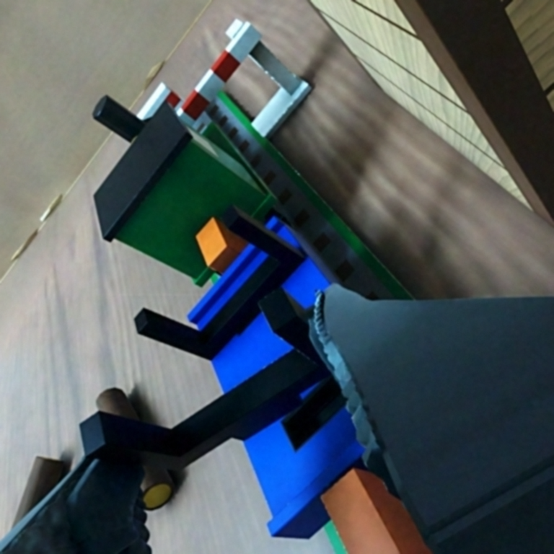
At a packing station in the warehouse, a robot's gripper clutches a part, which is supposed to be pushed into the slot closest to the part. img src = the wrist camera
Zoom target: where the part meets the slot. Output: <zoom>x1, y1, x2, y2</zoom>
<zoom>70, 244, 380, 554</zoom>
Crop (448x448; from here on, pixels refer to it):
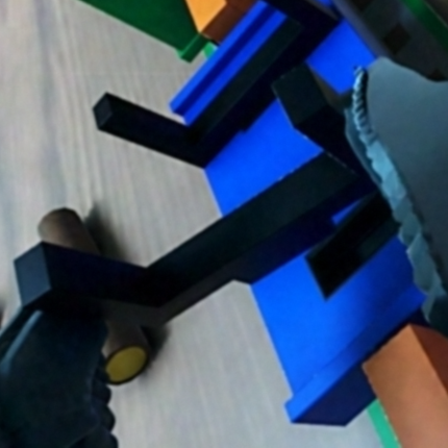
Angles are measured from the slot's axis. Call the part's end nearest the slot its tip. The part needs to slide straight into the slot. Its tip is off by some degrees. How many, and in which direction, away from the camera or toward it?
16.3 degrees, away from the camera.
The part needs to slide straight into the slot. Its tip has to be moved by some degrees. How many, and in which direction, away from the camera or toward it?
16.3 degrees, toward the camera.
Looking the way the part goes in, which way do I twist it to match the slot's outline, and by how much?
Counterclockwise, 6.5°
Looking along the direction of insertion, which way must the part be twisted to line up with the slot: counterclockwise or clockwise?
counterclockwise
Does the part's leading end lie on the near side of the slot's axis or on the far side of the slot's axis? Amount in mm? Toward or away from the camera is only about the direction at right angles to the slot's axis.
1 mm to the far side
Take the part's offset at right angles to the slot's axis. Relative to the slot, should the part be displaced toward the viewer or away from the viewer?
Toward the viewer
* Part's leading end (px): (291, 241)
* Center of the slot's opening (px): (352, 241)
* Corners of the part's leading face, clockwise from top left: (243, 251), (324, 198), (341, 232), (257, 285)
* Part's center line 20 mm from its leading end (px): (239, 220)
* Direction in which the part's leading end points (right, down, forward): [0.42, 0.41, 0.81]
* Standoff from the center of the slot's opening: 17 mm
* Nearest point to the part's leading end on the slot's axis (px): (299, 223)
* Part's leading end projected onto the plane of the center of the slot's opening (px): (344, 258)
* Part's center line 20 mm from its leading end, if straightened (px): (214, 217)
